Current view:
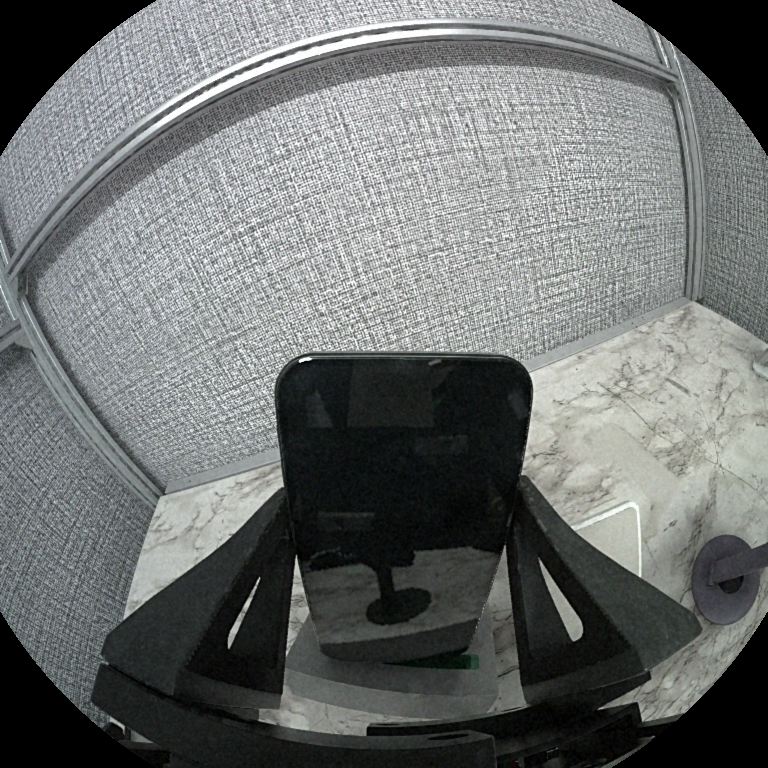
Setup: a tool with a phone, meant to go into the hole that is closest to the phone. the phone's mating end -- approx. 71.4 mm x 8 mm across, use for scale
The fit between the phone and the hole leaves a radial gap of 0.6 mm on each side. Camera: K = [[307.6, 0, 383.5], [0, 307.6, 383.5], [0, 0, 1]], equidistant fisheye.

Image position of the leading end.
[394, 657]
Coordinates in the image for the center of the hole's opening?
[398, 658]
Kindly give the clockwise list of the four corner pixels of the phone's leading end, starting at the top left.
[335, 649], [452, 647], [455, 659], [334, 661]
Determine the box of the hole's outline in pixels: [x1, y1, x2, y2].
[325, 640, 471, 668]
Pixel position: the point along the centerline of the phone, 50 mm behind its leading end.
[398, 603]
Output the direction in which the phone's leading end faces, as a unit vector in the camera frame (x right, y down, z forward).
[-0.01, 0.98, 0.20]
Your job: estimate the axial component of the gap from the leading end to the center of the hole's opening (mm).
1 mm
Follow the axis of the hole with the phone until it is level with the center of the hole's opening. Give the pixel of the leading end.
[394, 657]
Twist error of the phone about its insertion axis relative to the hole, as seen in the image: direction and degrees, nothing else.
counterclockwise 10°
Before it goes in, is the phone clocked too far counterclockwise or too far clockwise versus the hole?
counterclockwise
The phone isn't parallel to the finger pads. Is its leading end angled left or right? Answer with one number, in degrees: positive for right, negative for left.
-1
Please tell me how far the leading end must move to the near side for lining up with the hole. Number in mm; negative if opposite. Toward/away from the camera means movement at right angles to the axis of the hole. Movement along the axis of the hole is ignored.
0
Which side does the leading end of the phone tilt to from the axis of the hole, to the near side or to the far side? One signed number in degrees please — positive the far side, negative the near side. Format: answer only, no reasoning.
4
